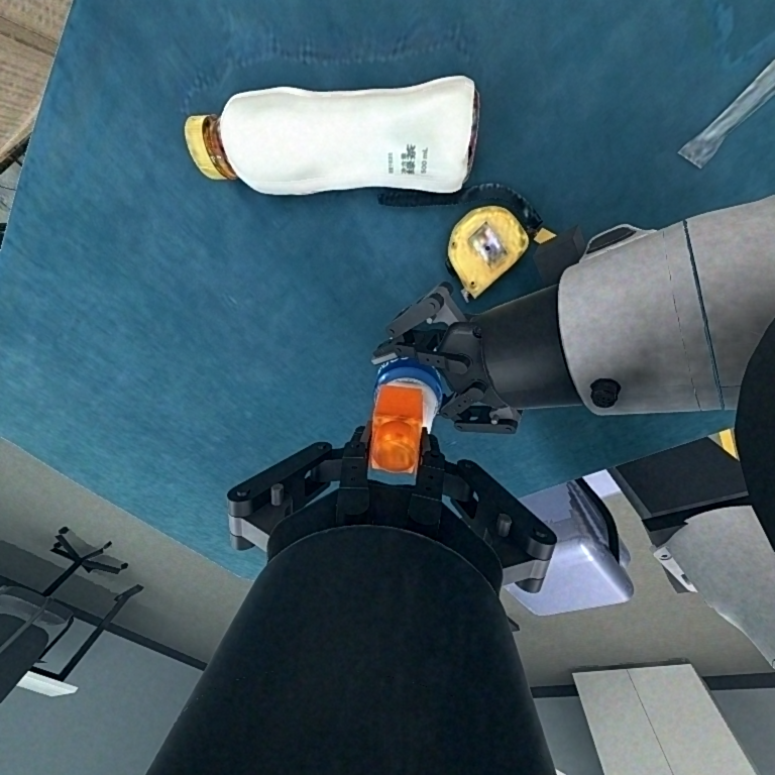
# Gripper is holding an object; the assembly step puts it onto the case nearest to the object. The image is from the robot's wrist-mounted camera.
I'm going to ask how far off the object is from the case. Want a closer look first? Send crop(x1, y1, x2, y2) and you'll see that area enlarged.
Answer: crop(310, 350, 500, 540)
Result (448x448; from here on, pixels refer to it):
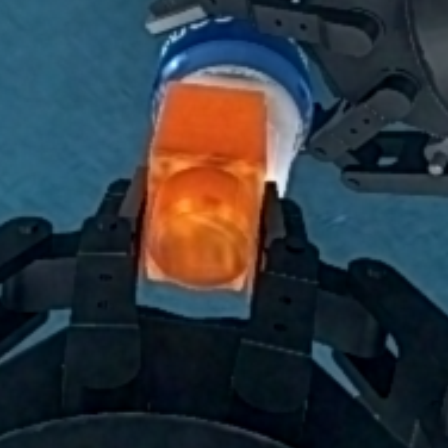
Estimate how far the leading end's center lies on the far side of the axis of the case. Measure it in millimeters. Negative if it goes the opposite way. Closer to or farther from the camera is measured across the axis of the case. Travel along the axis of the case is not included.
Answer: -5
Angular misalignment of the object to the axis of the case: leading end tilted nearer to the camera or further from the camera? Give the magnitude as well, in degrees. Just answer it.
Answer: 5° further
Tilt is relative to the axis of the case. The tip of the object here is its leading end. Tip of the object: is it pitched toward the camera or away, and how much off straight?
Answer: Away, 5°
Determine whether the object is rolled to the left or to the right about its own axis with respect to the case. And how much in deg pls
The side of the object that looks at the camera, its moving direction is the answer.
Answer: 0°
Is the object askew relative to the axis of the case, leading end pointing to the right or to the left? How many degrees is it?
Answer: 1° left
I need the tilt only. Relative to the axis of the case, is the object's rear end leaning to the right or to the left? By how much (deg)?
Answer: 1° right
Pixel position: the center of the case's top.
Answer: [224, 165]
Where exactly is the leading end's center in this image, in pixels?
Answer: [207, 169]
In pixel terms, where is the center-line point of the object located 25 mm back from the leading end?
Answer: [202, 217]
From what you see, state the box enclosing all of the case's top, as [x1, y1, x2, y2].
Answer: [171, 108, 284, 217]
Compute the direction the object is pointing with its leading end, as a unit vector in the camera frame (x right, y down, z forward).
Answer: [0.09, -0.44, 0.89]
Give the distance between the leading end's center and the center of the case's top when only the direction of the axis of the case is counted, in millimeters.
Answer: 9
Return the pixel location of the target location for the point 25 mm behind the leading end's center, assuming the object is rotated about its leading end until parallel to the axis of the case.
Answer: [199, 222]
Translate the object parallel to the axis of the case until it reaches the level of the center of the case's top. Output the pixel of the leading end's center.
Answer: [209, 152]
